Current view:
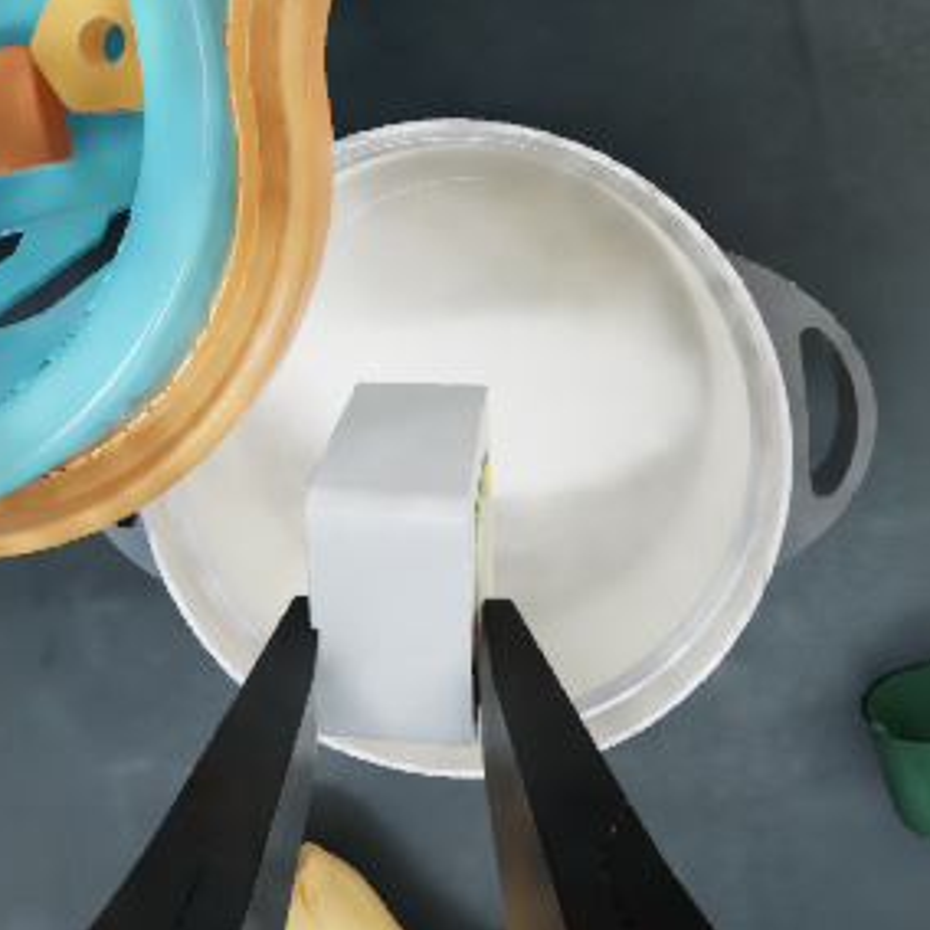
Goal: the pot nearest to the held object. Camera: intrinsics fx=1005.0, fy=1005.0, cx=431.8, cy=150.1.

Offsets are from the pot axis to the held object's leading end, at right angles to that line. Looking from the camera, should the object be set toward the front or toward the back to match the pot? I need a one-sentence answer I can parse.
It should be set toward the front.

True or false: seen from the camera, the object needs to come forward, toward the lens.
True

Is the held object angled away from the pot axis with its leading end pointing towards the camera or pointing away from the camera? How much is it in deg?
towards, 11°

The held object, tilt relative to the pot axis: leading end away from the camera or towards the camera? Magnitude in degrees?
towards, 11°

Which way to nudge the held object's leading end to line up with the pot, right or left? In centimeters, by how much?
right, 0.29 cm

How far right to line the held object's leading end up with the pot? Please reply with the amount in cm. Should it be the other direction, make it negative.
0.29

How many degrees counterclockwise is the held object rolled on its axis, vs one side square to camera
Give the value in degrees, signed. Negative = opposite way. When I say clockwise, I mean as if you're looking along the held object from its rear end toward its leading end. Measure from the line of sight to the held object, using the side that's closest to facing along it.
15

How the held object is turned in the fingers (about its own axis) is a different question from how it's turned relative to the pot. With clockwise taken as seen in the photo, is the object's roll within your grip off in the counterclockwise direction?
Yes

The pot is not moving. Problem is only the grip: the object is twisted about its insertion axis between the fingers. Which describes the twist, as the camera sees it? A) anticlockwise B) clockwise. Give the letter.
A

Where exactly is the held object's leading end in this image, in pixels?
[427, 482]

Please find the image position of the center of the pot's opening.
[452, 450]

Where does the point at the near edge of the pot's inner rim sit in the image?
[532, 137]

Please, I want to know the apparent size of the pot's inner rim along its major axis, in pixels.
651 px

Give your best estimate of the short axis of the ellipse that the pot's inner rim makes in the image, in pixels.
629 px

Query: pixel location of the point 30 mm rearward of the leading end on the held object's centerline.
[397, 598]

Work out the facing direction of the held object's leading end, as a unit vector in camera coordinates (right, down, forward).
[0.13, -0.21, 0.97]

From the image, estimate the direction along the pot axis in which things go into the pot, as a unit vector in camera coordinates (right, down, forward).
[0.09, -0.01, 1.00]

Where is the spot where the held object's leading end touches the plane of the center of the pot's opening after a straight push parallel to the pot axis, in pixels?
[432, 462]

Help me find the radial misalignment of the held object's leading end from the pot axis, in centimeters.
0.42 cm
